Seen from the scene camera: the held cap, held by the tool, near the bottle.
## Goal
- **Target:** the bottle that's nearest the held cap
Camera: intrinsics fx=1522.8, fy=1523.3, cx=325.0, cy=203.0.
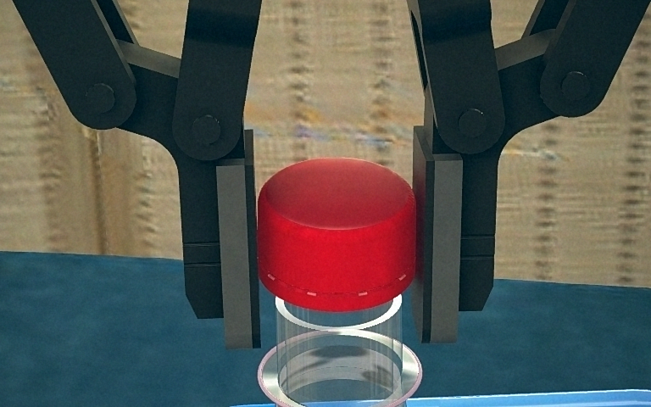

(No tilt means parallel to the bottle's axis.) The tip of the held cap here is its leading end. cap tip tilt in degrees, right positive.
-2
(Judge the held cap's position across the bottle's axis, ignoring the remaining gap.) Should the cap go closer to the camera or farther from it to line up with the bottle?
Farther
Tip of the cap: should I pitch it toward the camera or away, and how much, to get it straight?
Toward, 5°
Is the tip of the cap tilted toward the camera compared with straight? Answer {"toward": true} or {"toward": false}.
{"toward": false}
